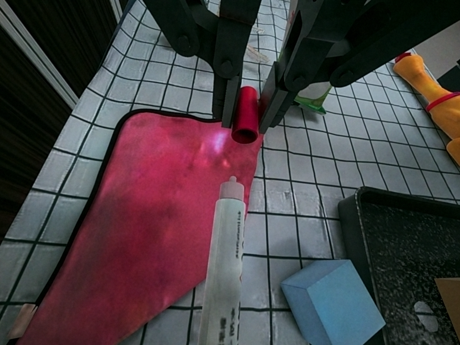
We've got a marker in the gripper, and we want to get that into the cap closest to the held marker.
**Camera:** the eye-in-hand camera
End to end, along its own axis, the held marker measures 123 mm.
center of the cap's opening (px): x=244, y=136
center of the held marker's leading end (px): x=233, y=176
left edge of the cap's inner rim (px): x=233, y=136
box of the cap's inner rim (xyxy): [233, 129, 256, 143]
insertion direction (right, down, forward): [0.08, -0.90, 0.44]
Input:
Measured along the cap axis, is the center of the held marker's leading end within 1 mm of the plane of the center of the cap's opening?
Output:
no
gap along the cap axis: 26 mm
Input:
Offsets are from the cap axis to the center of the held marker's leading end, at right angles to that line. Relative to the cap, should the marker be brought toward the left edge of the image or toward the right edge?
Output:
It should be brought toward the right edge.
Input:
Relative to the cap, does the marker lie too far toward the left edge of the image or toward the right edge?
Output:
It lies too far toward the left edge.
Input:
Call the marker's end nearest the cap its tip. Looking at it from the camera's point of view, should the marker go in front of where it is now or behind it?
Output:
front
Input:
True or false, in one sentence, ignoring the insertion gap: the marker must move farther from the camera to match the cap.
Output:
False, it must not move farther from the camera.
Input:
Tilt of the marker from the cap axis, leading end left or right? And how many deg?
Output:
0 deg
